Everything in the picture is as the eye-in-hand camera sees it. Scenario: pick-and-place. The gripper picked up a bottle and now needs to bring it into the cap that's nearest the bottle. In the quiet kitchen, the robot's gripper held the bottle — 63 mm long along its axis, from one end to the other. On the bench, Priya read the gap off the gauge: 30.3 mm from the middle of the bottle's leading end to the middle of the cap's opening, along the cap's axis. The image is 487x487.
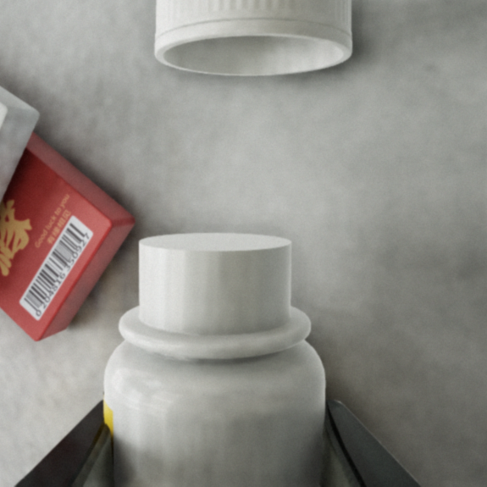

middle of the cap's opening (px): (252, 58)
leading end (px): (215, 240)
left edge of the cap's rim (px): (163, 58)
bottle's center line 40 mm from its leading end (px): (214, 475)
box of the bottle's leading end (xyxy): [139, 232, 291, 251]
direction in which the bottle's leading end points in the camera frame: [0.00, -1.00, -0.07]
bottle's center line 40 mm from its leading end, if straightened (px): (214, 474)
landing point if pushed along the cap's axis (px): (215, 52)
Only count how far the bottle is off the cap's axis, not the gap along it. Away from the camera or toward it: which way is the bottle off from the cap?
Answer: toward
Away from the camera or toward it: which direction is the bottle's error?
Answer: Toward the camera.
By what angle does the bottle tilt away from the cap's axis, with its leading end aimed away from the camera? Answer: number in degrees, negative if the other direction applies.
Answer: 0
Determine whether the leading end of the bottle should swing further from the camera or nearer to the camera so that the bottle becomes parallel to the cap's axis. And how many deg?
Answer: 0°
